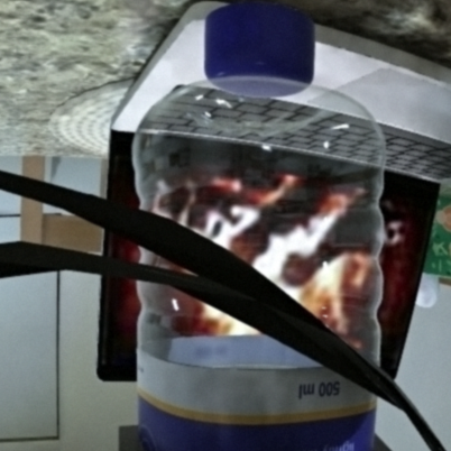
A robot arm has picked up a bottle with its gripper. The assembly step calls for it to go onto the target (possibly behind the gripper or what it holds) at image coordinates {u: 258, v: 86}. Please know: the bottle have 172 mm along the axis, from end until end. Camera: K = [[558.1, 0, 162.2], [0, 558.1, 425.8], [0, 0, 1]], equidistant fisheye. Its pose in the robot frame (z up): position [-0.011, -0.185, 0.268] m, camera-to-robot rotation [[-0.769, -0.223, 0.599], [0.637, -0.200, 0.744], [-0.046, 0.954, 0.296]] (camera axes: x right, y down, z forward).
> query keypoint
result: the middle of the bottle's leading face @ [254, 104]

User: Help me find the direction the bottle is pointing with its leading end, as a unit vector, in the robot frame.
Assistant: [0.06, -0.02, -1.00]
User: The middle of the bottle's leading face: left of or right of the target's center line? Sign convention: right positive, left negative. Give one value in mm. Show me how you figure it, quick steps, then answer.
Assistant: Leading end at [254, 104], target at [258, 86]
Gap along the axis ≈ 8.1 mm
Pushed straight on, it lands at [255, 76]
Its miss has a component of 3.0 px left
Scale that way ≈ 3.69 px/mm
Offset = 3.0 / 3.69 = 0.8 mm
Answer: -0.8
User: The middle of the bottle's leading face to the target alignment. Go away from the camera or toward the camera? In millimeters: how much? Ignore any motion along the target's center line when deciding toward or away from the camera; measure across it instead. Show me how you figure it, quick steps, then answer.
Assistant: Leading end at [254, 104], target at [258, 86]
Gap along the axis ≈ 8.1 mm
Pushed straight on, it lands at [255, 76]
Its miss has a component of 9.5 px toward the camera
Scale that way ≈ 1.11 px/mm
Offset = 9.5 / 1.11 = 8.6 mm
Answer: away, 8.6 mm
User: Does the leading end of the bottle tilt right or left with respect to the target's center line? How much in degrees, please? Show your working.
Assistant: Leading end at [254, 104]
50 mm back along its center line: [256, 288]
If it were straight, that would be at [245, 287]
The difference has a component of 11.3 px right
At about 3.8 px/mm, that's 11.3 / 3.8 = 3.0 mm
Its back end leans asin(3.0 / 50) = 3° that way, so its leading end points left
Answer: left, 3 deg
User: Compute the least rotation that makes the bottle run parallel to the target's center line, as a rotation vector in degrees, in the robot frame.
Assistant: [1, 3, 0]
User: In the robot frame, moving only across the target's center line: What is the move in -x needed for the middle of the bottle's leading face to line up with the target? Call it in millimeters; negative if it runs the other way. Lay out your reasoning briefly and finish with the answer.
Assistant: Move right ≈ 0.8 mm, along [-0.86, 0.51, 0.00]
Move away from the camera ≈ 8.6 mm, along [0.51, 0.86, 0.00]
x: 0.8 × -0.86 + 8.6 × 0.51 = 3.7 mm
Answer: -3.7
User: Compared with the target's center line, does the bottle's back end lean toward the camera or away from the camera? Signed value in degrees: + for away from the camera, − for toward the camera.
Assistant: -1
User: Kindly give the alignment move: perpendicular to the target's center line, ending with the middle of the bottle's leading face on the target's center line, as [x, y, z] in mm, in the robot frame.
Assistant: [3.7, 7.8, 0.0]
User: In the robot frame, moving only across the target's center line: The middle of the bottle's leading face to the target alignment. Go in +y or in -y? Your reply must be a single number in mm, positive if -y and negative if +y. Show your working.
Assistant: Move right ≈ 0.8 mm, along [-0.86, 0.51, 0.00]
Move away from the camera ≈ 8.6 mm, along [0.51, 0.86, 0.00]
y: 0.8 × 0.51 + 8.6 × 0.86 = 7.8 mm
Answer: -7.8
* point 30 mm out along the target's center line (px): [254, 187]
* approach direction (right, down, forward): [0.05, -0.95, -0.30]
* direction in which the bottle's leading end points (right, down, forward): [-0.01, -0.96, -0.28]
